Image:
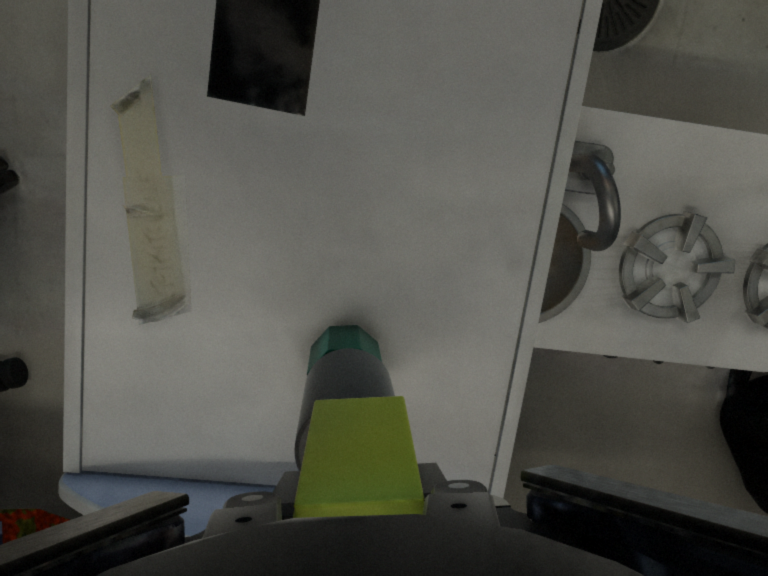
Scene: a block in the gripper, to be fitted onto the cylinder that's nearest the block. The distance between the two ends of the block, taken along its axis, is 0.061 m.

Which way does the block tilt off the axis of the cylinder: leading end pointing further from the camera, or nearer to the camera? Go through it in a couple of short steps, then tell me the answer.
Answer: Leading end at [361, 439]
30 mm back along its center line: [361, 488]
If it were straight, that would be at [365, 491]
The difference has a component of 3.3 px nearer to the camera
At about 3.18 px/mm, that's 3.3 / 3.18 = 1.0 mm
Its rear end leans asin(1.0 / 30) = 2° that way, so its leading end points further from the camera
Answer: further

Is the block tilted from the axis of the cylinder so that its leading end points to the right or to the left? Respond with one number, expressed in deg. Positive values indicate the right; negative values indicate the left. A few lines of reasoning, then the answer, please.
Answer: Leading end at [361, 439]
30 mm back along its center line: [361, 488]
If it were straight, that would be at [365, 491]
The difference has a component of 3.6 px to the left
At about 3.58 px/mm, that's 3.6 / 3.58 = 1.0 mm
Its rear end leans asin(1.0 / 30) = 2° that way, so its leading end points to the right
Answer: 2

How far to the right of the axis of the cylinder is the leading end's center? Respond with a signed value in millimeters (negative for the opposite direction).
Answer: 4.1

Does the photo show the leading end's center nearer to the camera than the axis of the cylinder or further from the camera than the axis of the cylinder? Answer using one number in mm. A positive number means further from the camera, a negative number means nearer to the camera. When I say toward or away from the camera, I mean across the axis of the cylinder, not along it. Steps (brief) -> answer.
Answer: Leading end at [361, 439], cylinder at [350, 451]
Gap along the axis ≈ 28.6 mm
Pushed straight on, it lands at [358, 402]
Its miss has a component of 48.3 px nearer to the camera
Scale that way ≈ 2.39 px/mm
Offset = 48.3 / 2.39 = 20.2 mm
Answer: -20.2

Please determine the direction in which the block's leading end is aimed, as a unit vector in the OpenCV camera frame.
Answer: [-0.04, -0.20, 0.98]

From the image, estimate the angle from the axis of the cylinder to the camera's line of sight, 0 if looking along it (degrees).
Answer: 29

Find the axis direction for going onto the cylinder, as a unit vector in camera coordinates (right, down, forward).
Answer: [-0.08, -0.23, 0.97]

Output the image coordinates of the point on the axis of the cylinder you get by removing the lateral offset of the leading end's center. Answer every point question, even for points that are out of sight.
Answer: [352, 494]
